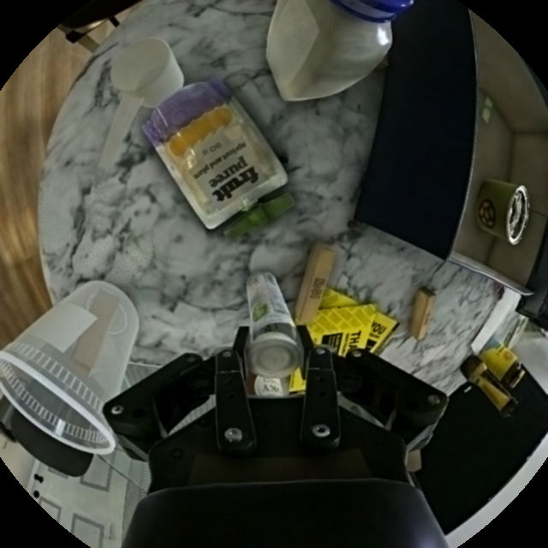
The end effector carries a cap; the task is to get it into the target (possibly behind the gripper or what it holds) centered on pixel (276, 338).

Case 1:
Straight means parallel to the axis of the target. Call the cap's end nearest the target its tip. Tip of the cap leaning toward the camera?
No
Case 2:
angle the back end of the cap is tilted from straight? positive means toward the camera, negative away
+4°
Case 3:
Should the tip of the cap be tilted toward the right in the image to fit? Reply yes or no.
no
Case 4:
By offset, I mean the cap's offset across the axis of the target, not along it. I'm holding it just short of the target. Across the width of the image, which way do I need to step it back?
To the right.
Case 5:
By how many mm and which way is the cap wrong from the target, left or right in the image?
3.5 mm left
